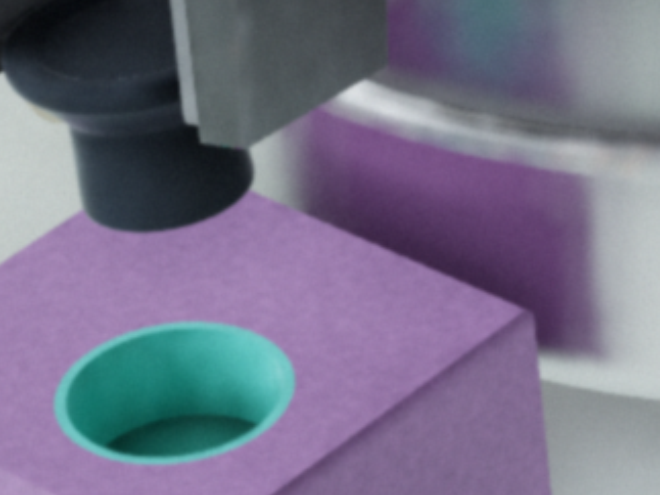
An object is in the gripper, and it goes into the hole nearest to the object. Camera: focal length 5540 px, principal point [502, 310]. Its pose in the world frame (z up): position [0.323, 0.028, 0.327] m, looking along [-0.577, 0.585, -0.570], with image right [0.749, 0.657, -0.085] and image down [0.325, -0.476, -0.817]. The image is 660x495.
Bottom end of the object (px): [168, 190]
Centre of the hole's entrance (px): [174, 391]
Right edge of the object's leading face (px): [255, 173]
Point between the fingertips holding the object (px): [139, 44]
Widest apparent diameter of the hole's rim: 220 px
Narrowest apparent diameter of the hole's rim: 126 px
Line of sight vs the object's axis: 62.6 degrees
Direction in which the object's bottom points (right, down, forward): [0.16, 0.86, 0.49]
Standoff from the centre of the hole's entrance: 22.2 mm
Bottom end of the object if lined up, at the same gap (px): [146, 197]
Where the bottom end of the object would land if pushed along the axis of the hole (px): [196, 385]

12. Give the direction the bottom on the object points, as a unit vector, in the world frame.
[0.11, -0.02, -0.99]

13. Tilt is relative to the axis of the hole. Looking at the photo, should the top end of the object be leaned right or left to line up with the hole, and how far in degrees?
Right, 3.5°

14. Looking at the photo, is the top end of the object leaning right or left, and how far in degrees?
Left, 3.5°

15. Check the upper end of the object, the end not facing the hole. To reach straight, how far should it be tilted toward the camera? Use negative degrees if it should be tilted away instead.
5.7°

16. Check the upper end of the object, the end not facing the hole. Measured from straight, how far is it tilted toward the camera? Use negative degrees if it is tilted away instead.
-5.7°

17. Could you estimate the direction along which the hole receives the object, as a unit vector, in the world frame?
[0.00, 0.00, -1.00]

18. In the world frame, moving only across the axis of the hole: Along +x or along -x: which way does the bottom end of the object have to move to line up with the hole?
-x

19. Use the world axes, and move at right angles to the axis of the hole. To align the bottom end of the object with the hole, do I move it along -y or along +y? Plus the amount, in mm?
-y, 2.0 mm

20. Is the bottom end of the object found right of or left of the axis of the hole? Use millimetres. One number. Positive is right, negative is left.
2.1
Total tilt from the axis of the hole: 6.6 degrees
